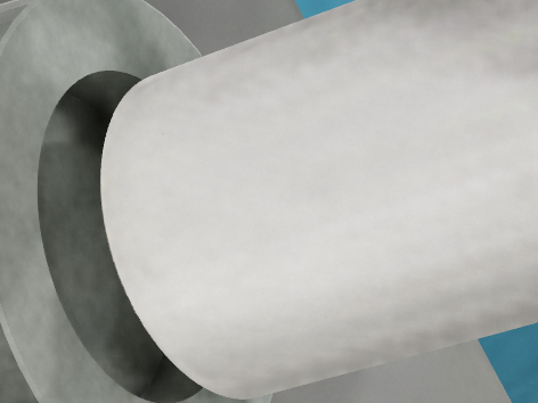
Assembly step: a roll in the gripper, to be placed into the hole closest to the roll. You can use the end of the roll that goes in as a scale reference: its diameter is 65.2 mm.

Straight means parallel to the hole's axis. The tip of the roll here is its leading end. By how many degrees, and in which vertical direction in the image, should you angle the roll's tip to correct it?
4° up

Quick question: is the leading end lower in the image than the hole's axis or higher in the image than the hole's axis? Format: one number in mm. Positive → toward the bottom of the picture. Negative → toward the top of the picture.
2.9

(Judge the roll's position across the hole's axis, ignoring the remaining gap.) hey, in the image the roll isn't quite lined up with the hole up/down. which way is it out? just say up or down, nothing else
down

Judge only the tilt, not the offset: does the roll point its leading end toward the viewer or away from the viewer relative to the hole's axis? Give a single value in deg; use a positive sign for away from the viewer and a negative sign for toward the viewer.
2

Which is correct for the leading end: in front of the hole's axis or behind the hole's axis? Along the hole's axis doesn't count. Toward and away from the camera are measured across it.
Behind

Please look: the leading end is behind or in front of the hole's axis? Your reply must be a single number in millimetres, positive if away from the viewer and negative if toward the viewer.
2.1
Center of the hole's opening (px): [141, 235]
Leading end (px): [206, 235]
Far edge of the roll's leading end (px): [294, 213]
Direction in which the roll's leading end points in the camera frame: [-0.78, 0.28, 0.56]
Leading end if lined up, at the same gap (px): [197, 222]
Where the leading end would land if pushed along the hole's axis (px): [150, 249]
